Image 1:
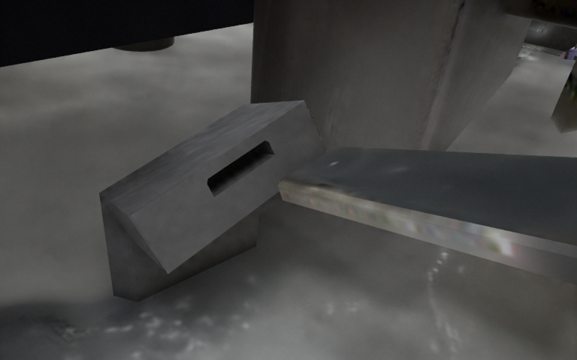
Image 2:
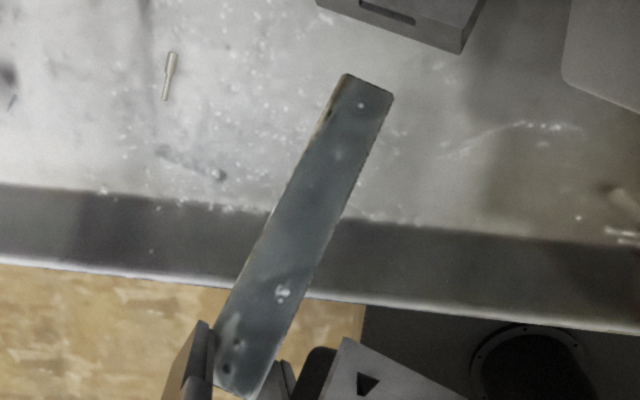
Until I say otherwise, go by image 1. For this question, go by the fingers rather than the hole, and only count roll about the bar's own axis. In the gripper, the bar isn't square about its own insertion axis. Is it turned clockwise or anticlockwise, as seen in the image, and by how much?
anticlockwise, 23.8°
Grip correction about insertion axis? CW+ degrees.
+23.8°
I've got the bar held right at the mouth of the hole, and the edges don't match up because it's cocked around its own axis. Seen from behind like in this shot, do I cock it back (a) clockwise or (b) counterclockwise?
b
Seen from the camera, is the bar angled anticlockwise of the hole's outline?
No
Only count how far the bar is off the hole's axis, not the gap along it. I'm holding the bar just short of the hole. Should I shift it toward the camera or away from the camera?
I should shift it toward the camera.
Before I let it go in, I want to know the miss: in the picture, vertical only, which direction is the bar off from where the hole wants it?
Up
